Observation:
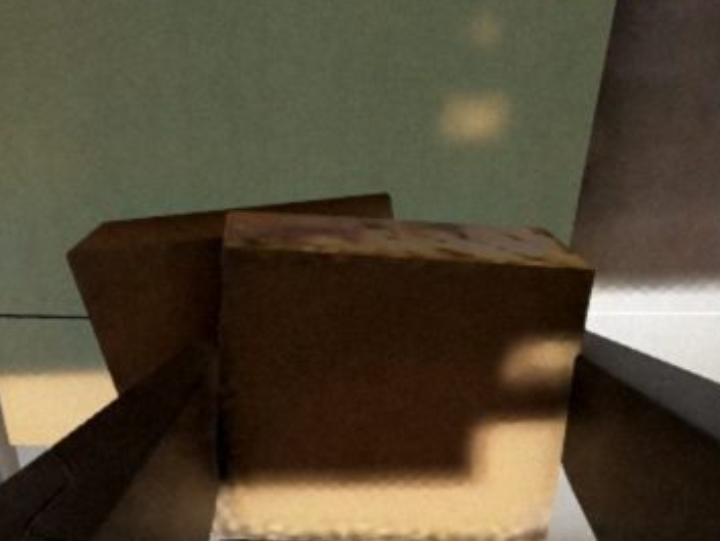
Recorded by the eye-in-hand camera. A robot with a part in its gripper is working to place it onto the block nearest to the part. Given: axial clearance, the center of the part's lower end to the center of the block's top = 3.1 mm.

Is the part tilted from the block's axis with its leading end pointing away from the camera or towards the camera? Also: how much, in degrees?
Away, 1 deg
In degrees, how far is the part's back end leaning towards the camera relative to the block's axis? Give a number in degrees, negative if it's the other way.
+1
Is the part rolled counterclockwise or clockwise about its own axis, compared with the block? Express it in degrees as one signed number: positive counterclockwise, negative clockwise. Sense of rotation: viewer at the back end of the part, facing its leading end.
-14
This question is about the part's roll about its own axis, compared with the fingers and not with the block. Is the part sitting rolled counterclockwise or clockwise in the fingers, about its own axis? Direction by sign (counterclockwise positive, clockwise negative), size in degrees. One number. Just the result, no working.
-7
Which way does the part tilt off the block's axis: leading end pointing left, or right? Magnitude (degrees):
0 deg
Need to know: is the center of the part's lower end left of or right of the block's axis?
Right
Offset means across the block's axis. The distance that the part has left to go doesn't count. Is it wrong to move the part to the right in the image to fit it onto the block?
Yes
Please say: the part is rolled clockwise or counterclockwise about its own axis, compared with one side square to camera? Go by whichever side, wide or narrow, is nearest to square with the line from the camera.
Clockwise
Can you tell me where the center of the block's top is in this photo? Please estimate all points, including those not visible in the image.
(254, 361)
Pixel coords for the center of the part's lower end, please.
(375, 354)
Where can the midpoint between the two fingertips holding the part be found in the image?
(361, 369)
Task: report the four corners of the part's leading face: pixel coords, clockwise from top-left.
(224, 205), (570, 226), (506, 484), (218, 467)
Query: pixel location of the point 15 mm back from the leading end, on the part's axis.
(384, 421)
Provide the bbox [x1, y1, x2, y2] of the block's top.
[61, 200, 422, 492]
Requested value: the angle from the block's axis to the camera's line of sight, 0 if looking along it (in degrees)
37 deg
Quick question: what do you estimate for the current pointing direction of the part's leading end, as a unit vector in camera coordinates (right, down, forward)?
[0.02, -0.44, 0.90]
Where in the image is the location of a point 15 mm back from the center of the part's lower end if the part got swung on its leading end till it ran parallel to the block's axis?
(385, 422)
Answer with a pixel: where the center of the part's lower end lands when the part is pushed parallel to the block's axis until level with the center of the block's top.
(373, 342)
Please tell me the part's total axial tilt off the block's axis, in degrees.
1 deg
